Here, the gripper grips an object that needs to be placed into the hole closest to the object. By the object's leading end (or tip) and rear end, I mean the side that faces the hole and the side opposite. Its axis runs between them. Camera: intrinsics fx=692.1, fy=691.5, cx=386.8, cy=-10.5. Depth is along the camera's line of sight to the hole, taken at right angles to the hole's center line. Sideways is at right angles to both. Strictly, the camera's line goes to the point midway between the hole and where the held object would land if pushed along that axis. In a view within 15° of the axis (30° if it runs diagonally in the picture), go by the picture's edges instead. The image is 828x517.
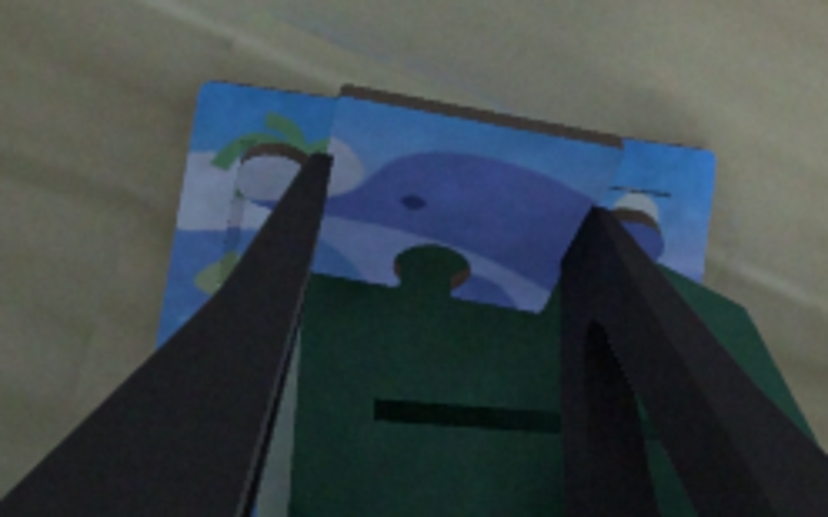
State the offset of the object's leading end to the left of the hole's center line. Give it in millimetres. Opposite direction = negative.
30.2

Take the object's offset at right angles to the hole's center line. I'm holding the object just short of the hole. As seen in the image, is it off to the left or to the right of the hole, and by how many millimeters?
To the left, 30.2 mm

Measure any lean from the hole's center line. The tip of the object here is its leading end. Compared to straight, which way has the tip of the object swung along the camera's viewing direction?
Away from the camera

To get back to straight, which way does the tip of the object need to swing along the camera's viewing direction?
Toward the camera

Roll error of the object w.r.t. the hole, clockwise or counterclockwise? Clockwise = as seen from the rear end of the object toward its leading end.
Clockwise

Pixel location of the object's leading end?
(423, 284)

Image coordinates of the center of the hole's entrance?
(573, 424)

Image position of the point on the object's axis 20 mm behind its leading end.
(451, 208)

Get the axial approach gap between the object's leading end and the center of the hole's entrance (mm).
11.0

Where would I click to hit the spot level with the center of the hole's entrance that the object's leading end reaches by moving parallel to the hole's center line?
(409, 324)

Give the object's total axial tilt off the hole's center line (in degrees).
4
